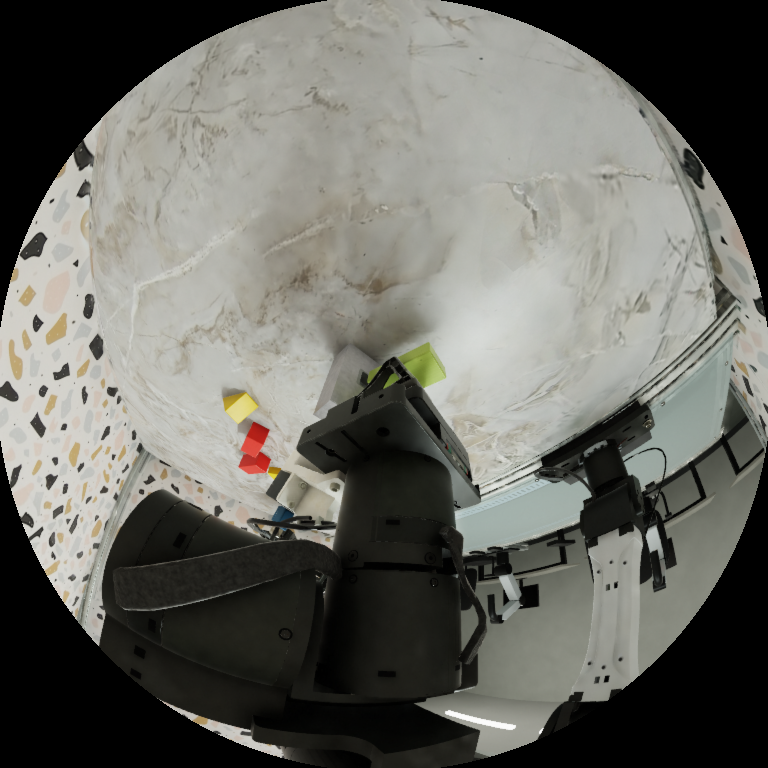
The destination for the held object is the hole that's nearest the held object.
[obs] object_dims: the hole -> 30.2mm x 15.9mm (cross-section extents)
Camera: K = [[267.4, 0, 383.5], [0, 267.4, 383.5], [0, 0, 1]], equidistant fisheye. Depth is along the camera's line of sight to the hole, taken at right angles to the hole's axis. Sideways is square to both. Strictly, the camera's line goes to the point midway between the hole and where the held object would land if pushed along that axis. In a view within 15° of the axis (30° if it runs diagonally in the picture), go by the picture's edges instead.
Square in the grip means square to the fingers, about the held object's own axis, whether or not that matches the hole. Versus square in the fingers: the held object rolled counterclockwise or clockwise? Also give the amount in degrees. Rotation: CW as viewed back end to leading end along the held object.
0 degrees
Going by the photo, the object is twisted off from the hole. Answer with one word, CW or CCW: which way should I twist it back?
CCW
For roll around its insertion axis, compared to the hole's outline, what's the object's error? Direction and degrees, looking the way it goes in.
Clockwise 5°
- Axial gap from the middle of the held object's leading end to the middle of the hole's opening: 4.9 mm
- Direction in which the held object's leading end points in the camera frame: [-0.83, 0.39, 0.40]
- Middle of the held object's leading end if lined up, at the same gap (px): [377, 383]
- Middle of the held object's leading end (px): [377, 388]
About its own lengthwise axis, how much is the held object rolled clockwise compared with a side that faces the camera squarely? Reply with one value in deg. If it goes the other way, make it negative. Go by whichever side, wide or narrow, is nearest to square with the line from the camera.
-31
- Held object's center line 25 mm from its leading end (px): [402, 376]
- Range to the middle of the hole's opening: 23.6 cm
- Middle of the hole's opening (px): [374, 386]
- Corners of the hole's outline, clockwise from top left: [362, 371], [387, 388], [385, 401], [359, 383]
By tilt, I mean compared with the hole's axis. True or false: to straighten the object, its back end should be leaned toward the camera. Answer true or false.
true
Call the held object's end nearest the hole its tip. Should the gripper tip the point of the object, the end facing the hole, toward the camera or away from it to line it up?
Away from it
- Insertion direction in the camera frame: [-0.66, 0.48, 0.57]
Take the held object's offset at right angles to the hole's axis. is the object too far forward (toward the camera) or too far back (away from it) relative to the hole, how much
too far forward, 4.4 mm
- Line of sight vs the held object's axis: 65 degrees
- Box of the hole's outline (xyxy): [359, 371, 387, 401]
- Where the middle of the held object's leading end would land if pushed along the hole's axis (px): [373, 390]
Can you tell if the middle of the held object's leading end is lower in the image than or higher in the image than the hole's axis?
Lower
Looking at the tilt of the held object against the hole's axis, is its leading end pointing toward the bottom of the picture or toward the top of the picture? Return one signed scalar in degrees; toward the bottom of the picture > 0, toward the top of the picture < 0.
-10
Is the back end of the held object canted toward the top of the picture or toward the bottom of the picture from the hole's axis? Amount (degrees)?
10 degrees down
